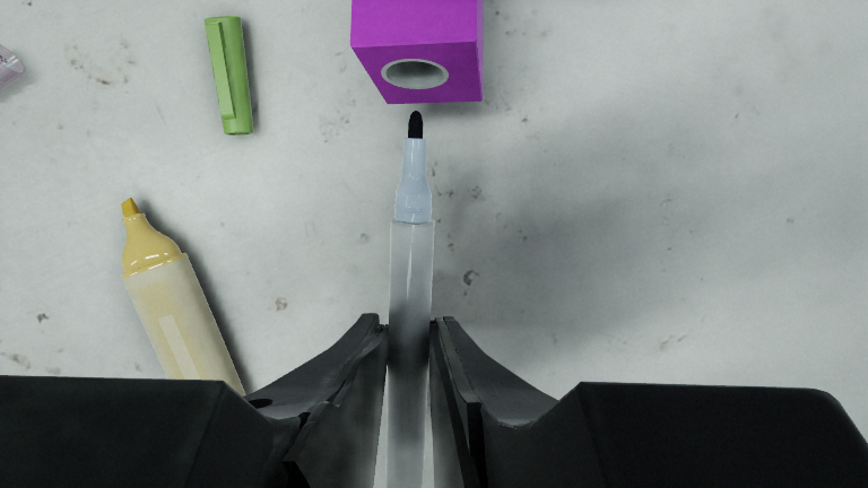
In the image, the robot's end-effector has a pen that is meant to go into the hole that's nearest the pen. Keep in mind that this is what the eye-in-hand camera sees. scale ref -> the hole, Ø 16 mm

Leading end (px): (416, 110)
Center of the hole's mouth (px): (414, 75)
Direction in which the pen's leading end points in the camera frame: [0.04, -0.97, -0.24]
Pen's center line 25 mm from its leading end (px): (413, 199)
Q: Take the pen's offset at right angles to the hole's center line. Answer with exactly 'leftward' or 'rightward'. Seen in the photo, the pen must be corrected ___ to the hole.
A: leftward
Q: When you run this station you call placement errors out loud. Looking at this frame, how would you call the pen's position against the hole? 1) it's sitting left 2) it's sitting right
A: 2
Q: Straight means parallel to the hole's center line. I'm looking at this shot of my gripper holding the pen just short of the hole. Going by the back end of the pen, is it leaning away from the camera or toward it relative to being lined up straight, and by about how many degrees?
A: Away from the camera, 18°
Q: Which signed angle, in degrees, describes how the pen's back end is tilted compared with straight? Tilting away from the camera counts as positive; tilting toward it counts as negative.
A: +18°
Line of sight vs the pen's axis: 88 degrees
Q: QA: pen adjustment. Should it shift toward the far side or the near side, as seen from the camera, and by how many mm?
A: Near side, 2.3 mm
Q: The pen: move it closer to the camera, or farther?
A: Closer
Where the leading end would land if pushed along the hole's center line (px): (417, 78)
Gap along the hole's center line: 9.2 mm
